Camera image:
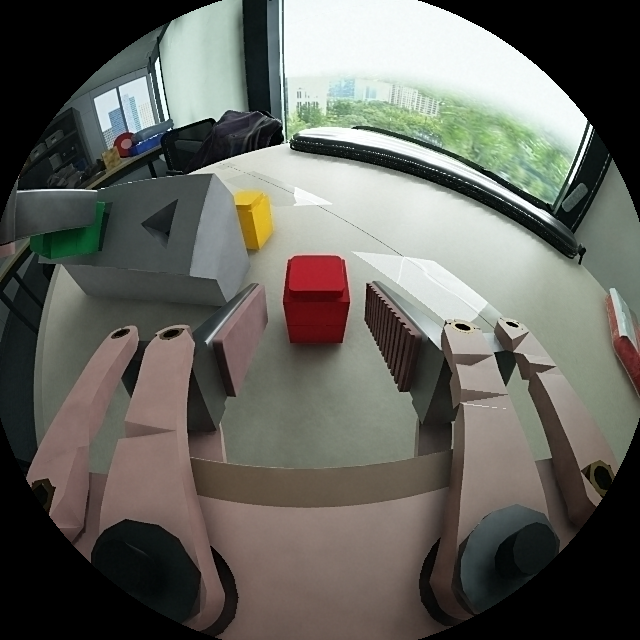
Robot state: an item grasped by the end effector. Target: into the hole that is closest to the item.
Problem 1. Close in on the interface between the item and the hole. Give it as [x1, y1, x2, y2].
[60, 190, 170, 300]
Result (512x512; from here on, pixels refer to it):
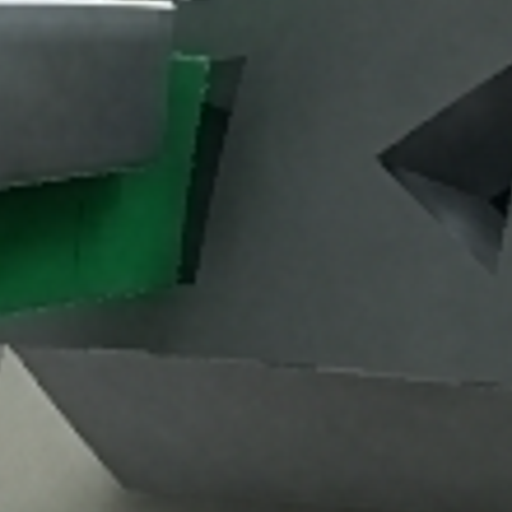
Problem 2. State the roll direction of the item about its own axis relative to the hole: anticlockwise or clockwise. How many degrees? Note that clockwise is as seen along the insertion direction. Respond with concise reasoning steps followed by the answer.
Across its leading end, its midline runs from (123, 274) to (155, 55)
Matched to the hole, that would run from (129, 275) to (148, 56)
So it's rolled about 7° clockwise
Answer: 7° clockwise
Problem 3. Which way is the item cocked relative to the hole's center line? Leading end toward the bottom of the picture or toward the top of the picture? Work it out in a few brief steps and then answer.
Leading end at (135, 165)
10 mm back along its center line: (84, 167)
If it were straight, that would be at (86, 153)
The difference has a component of 14.2 px toward the bottom of the picture
At about 7.42 px/mm, that's 14.2 / 7.42 = 1.9 mm
Its back end leans asin(1.9 / 10) = 11° that way, so its leading end points toward the top of the picture
Answer: Up
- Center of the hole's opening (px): (159, 173)
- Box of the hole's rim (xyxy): [88, 55, 247, 285]
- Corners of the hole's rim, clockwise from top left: (133, 77), (247, 55), (195, 285), (88, 285)
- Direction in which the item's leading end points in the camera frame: [0.00, -0.30, 0.95]
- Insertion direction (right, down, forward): [-0.03, -0.11, 0.99]
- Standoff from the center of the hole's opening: 4.9 mm
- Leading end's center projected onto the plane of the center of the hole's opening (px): (159, 171)
